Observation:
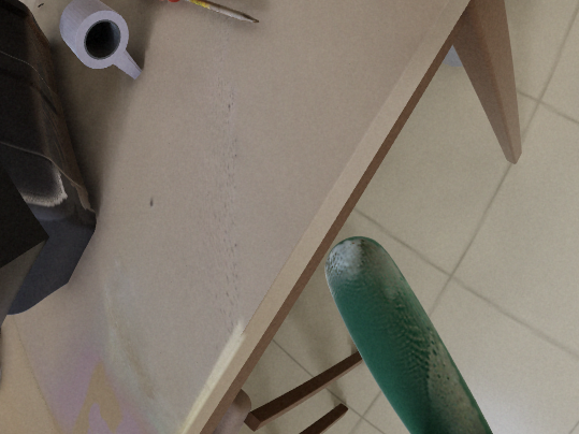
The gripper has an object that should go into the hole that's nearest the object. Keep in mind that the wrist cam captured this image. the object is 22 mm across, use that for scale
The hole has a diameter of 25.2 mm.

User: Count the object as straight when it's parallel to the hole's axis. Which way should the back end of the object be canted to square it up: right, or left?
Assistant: It should be canted right.
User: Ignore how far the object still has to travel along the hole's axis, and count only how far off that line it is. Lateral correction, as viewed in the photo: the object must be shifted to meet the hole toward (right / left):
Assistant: Right
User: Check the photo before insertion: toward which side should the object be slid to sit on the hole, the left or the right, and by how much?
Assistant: The right, 6.9 mm
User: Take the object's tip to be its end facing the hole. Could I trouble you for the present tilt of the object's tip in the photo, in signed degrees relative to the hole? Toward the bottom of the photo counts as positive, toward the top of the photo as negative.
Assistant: -6°
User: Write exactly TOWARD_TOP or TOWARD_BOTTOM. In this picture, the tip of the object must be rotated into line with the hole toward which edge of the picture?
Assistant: TOWARD_BOTTOM
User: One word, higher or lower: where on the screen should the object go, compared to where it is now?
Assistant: lower
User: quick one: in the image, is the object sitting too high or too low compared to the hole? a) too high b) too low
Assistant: a
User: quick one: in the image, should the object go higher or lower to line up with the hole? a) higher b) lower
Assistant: b
